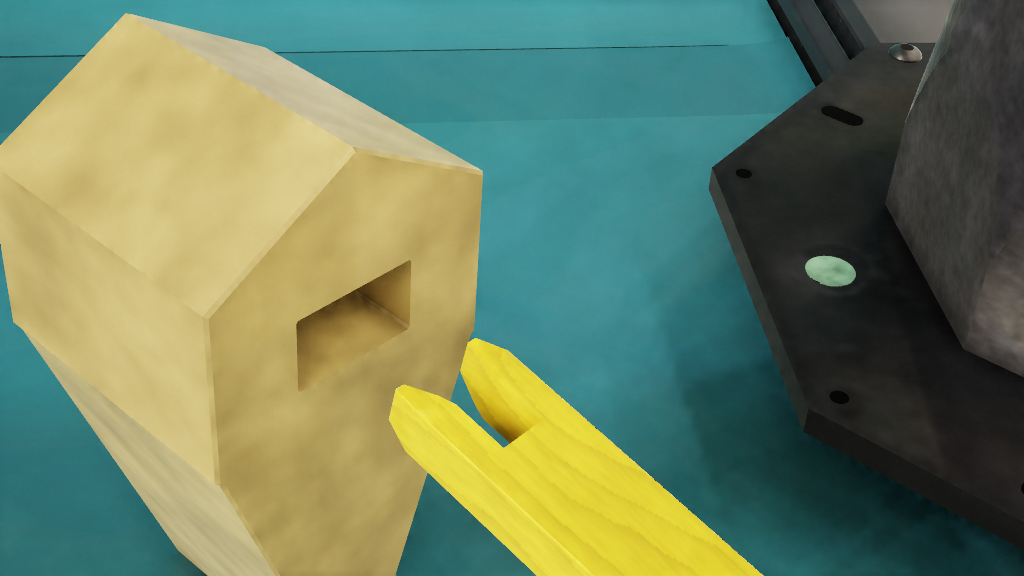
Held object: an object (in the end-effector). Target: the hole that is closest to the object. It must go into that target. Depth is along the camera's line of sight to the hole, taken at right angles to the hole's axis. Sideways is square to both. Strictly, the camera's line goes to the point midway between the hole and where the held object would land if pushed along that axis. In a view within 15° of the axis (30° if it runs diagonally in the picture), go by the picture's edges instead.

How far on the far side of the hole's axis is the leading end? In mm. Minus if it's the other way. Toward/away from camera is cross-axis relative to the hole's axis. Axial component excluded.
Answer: -0.1
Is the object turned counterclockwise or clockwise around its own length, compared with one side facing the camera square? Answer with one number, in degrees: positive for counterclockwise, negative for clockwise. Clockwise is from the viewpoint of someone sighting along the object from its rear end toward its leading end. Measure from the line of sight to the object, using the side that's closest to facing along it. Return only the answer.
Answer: -35
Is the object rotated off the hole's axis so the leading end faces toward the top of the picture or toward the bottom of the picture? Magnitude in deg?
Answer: up, 8°
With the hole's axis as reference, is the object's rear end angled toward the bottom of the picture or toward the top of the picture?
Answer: down
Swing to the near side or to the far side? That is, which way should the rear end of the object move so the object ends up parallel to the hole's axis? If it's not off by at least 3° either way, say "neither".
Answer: near side
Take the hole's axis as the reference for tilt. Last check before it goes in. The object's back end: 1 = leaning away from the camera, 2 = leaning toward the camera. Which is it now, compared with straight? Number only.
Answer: 1
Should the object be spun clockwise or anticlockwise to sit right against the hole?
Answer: clockwise
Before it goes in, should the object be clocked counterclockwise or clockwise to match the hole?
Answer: clockwise
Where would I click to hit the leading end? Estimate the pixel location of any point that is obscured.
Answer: (431, 377)
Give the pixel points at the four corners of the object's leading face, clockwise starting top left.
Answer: (392, 388), (477, 333), (468, 366), (385, 421)
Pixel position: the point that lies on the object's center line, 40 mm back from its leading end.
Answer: (645, 571)
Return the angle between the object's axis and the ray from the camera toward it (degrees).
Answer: 68°
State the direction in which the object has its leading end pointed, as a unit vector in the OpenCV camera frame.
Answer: [-0.70, -0.61, 0.37]
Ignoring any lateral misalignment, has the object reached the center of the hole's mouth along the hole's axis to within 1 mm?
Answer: no
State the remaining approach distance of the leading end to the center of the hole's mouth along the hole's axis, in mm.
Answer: 15.7 mm
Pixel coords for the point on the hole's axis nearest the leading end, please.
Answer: (432, 377)
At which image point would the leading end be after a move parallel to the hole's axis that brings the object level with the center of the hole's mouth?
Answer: (355, 325)
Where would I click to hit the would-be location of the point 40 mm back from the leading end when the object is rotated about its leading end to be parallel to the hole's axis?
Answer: (656, 529)
